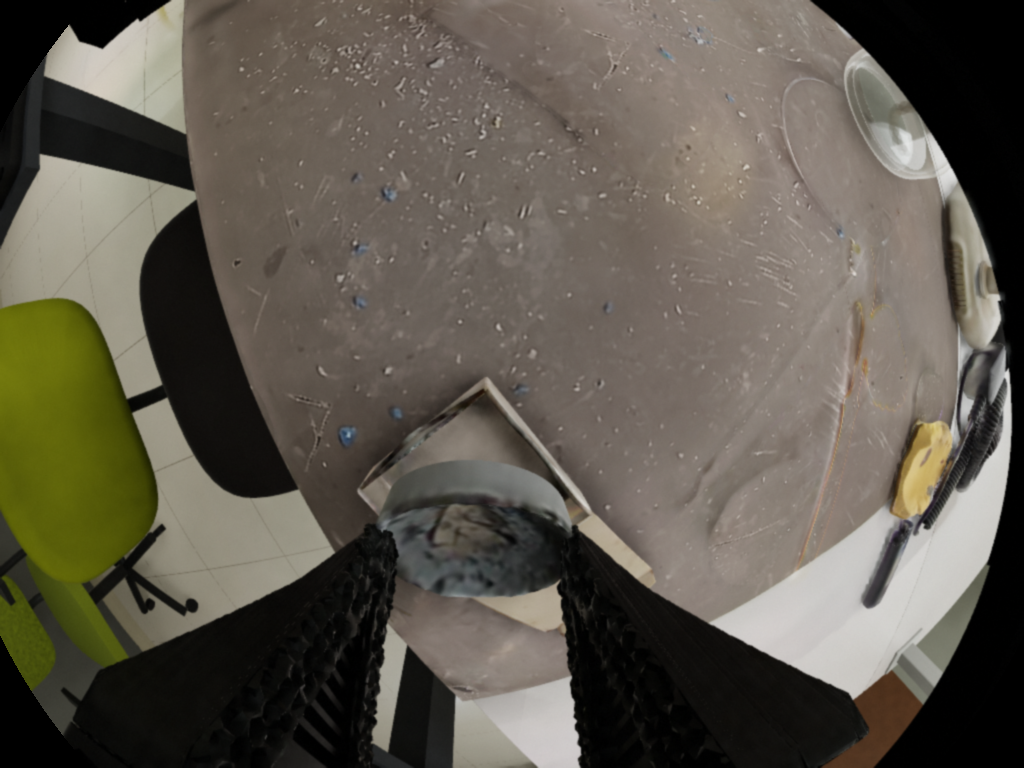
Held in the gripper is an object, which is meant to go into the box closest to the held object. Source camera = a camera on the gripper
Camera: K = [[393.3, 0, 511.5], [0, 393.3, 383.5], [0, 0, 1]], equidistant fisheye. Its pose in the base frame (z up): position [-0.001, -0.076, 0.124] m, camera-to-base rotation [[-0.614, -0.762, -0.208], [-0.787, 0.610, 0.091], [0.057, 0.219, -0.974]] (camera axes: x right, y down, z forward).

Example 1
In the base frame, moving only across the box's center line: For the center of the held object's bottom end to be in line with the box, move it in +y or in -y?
+y

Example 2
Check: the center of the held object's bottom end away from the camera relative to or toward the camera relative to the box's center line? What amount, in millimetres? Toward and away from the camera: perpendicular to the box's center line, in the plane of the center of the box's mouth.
Toward, 3 mm

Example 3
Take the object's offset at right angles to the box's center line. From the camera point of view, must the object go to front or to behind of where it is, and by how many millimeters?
To behind, 3 mm

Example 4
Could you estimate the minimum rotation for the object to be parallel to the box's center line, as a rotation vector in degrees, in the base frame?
[14, 17, 0]

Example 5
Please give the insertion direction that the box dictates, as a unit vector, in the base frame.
[0.00, 0.00, -1.00]

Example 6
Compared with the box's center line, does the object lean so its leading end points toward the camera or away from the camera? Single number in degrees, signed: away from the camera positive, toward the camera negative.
-22

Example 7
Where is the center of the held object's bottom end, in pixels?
(475,519)

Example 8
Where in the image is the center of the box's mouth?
(475,508)

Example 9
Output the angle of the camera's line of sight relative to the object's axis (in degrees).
55 degrees

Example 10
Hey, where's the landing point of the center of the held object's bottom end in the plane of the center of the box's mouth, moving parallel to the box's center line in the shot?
(476,499)

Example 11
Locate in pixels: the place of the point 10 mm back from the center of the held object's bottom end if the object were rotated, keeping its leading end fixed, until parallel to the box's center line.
(474,540)
